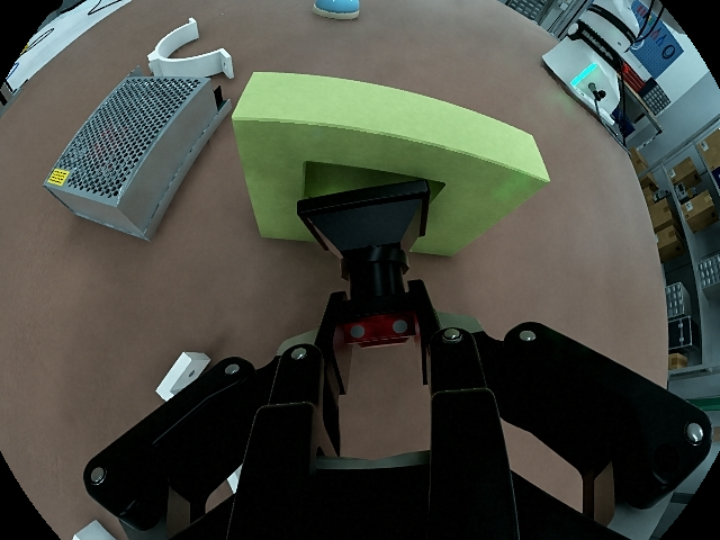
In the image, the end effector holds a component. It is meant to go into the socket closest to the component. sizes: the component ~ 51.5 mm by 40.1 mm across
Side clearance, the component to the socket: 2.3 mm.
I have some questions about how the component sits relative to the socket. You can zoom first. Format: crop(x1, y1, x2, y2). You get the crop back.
crop(190, 100, 520, 430)
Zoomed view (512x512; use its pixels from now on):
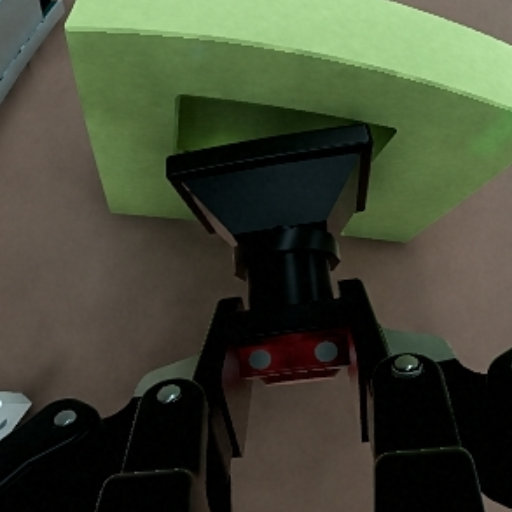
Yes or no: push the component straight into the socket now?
No. Tilt the component's back end 7° left, pivoting on its leading end. Roll it 21° clockwise, as seen from its back end. Move the component 2.9 mm towards the camera. Then push it straight in.
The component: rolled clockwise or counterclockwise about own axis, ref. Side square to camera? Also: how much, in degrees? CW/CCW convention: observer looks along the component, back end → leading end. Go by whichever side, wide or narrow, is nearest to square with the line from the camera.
4° counterclockwise
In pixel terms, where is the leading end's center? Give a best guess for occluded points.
(275, 174)
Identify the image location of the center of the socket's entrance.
(273, 156)
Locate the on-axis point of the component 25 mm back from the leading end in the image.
(285, 257)
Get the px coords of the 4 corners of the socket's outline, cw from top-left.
(175, 93), (399, 129), (338, 202), (172, 183)
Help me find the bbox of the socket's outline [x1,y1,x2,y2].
[172, 93, 399, 202]
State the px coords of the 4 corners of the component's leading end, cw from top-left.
(164, 154), (369, 119), (361, 193), (207, 216)
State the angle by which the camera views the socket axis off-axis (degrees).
58
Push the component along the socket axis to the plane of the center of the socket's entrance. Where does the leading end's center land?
(275, 162)
